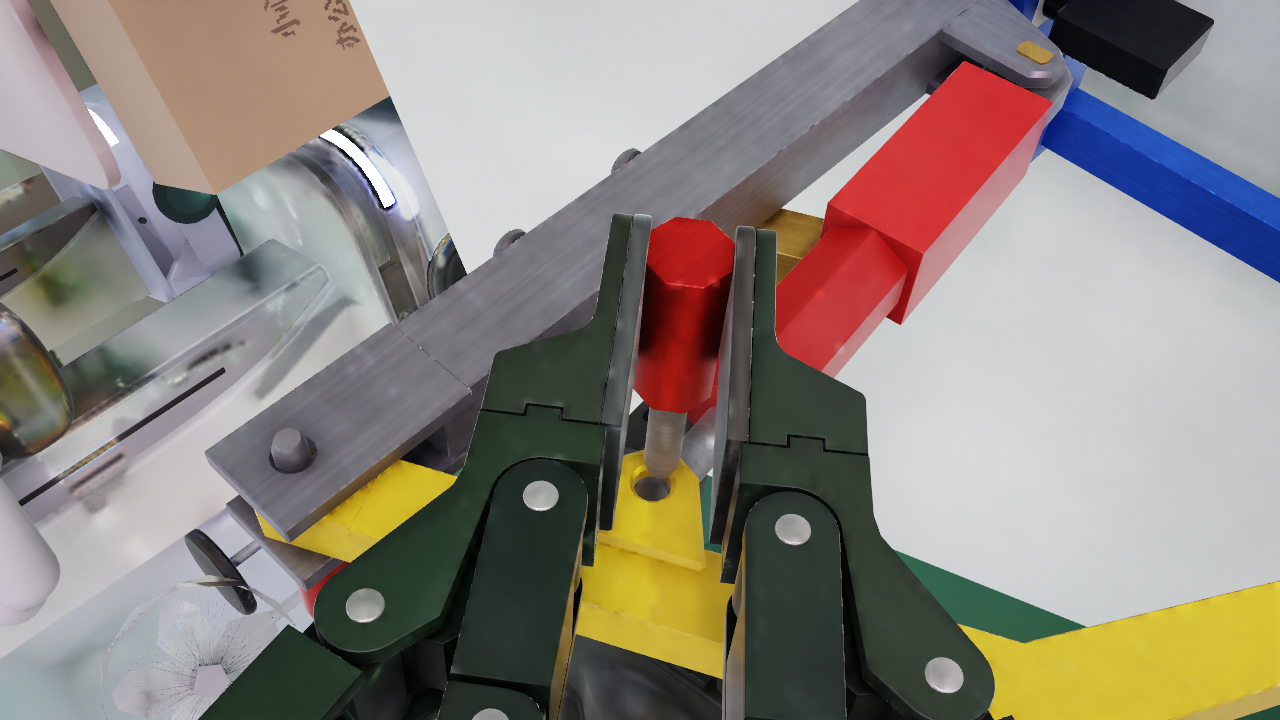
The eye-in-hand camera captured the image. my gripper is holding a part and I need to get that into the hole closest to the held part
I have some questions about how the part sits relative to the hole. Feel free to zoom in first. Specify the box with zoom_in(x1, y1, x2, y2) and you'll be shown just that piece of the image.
zoom_in(550, 340, 770, 560)
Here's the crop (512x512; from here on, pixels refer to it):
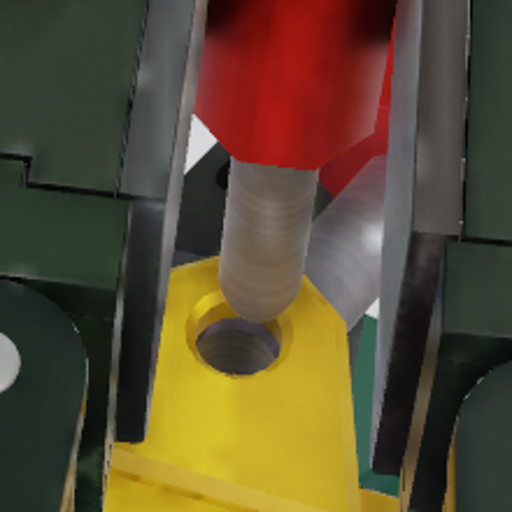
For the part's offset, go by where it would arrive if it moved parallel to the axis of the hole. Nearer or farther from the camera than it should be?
farther
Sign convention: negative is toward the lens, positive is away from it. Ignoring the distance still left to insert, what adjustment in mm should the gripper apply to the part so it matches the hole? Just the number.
-2
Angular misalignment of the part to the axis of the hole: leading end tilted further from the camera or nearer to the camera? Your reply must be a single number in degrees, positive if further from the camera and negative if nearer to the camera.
3.9
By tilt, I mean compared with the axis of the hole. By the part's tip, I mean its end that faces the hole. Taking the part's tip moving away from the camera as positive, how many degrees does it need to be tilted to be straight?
-3.9°
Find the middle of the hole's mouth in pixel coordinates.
(239, 333)
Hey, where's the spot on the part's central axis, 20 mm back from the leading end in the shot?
(278, 143)
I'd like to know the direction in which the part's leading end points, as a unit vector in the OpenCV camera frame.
[-0.05, 0.58, 0.81]
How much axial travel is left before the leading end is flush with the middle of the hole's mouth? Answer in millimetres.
2 mm
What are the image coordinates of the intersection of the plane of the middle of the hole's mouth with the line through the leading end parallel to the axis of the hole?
(255, 313)
